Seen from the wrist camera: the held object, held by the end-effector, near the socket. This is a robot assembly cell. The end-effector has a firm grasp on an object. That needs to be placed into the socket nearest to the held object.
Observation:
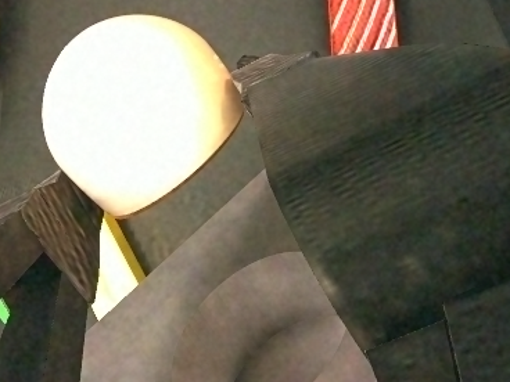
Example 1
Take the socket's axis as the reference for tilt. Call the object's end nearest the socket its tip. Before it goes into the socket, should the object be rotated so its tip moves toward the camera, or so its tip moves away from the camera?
It should be rotated so its tip moves away from the camera.

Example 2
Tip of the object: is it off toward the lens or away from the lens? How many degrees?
Toward the lens, 1.6°

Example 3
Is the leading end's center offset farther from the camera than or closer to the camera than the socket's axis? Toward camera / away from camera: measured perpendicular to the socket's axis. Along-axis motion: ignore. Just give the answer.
farther

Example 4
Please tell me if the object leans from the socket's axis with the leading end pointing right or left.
right
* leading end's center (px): [178, 154]
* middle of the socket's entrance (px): [256, 325]
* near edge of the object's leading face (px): [197, 176]
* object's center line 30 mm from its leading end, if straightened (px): [96, 34]
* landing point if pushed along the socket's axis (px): [270, 289]
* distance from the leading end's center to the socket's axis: 0.0093 m
